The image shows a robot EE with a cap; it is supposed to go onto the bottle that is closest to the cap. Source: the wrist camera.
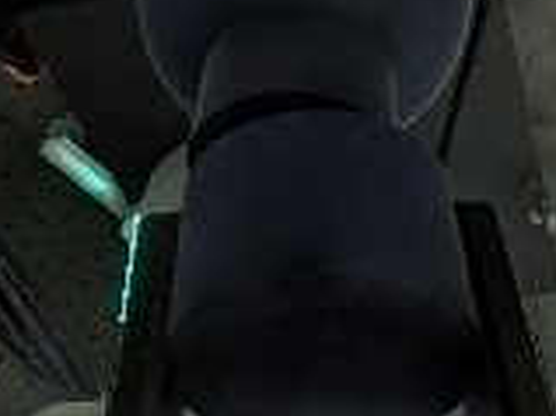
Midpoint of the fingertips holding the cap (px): [318, 234]
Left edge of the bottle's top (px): [185, 163]
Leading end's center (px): [317, 201]
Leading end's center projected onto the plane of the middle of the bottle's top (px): [318, 157]
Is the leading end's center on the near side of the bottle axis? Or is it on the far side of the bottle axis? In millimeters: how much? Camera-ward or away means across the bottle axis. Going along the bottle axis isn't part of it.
3.4 mm to the near side
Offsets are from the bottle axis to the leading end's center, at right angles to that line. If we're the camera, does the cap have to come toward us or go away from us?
away from us
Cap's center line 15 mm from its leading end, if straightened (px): [314, 287]
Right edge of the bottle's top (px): [401, 175]
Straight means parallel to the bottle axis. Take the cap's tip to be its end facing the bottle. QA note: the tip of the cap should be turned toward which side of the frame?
Right
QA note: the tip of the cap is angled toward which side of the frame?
Left
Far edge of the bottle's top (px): [290, 237]
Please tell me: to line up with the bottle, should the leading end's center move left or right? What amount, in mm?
4.2 mm left
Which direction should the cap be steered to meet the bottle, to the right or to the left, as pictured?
It should be steered to the left.
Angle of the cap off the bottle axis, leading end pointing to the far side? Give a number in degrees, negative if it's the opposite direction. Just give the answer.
0
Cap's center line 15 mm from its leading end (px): [320, 287]
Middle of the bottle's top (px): [293, 169]
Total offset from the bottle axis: 5.4 mm
